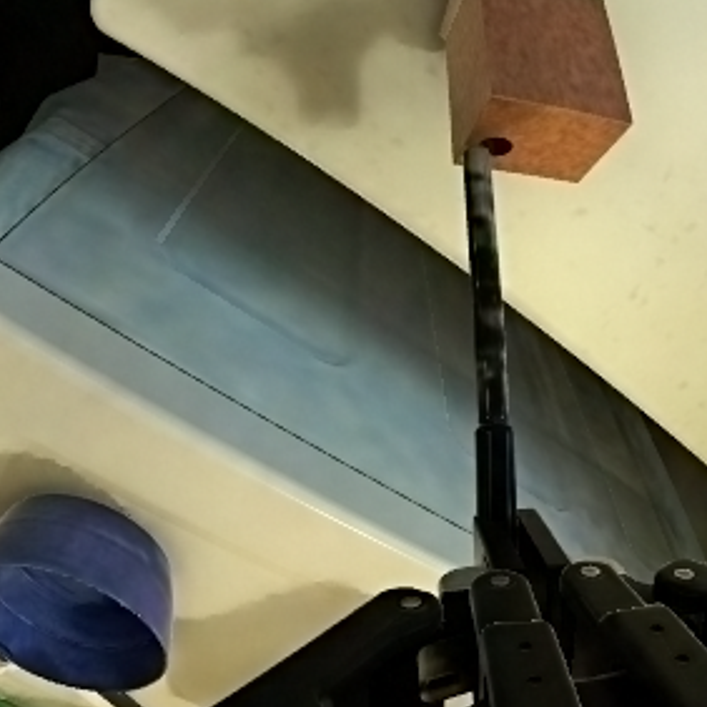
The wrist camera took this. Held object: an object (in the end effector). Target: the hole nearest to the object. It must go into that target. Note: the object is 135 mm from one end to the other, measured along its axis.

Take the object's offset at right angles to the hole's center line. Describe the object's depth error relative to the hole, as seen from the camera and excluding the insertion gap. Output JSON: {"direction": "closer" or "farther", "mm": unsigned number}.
{"direction": "closer", "mm": 4}
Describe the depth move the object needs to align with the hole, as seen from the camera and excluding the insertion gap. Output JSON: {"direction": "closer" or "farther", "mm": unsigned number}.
{"direction": "farther", "mm": 4}
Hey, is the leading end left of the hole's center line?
yes
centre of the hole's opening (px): (495, 147)
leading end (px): (475, 151)
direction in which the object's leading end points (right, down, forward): [-0.02, -0.99, 0.16]
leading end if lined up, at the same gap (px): (496, 157)
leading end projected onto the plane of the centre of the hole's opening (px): (474, 140)
